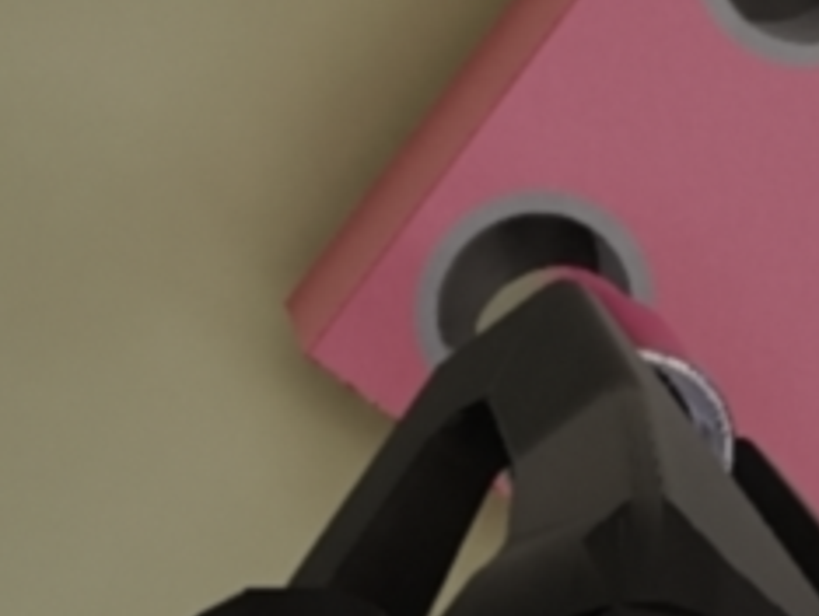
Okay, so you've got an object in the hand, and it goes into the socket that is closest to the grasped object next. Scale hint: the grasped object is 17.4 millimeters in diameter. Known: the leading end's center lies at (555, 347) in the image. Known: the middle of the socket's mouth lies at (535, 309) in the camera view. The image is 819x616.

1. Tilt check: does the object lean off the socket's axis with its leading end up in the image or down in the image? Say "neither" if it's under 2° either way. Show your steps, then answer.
Leading end at (555, 347)
10 mm back along its center line: (580, 389)
If it were straight, that would be at (578, 378)
The difference has a component of 11.3 px down in the image
At about 12.11 px/mm, that's 11.3 / 12.11 = 0.9 mm
Its back end leans asin(0.9 / 10) = 5° that way, so its leading end points up in the image
=> Up
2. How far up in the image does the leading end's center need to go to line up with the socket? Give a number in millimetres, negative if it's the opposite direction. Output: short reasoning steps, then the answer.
Leading end at (555, 347), socket at (535, 309)
Gap along the axis ≈ 21.4 mm
Pushed straight in, it lands at (510, 289)
Its miss has a component of 21.3 px up in the image
Scale that way ≈ 10.69 px/mm
Offset = 21.3 / 10.69 = 2.0 mm
=> -2.0
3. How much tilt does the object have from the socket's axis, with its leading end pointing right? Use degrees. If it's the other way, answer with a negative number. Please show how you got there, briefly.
Leading end at (555, 347)
10 mm back along its center line: (580, 389)
If it were straight, that would be at (578, 378)
The difference has a component of 2.8 px right
At about 12.31 px/mm, that's 2.8 / 12.31 = 0.2 mm
Its back end leans asin(0.2 / 10) = 1° that way, so its leading end points left
=> -1
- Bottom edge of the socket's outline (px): (534, 405)
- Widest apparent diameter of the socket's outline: 199 px
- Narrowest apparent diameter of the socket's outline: 189 px
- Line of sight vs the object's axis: 23°
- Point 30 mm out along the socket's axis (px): (602, 396)
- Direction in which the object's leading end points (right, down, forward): [-0.15, -0.29, 0.95]
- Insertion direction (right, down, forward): [-0.13, -0.20, 0.97]
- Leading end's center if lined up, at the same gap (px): (581, 369)
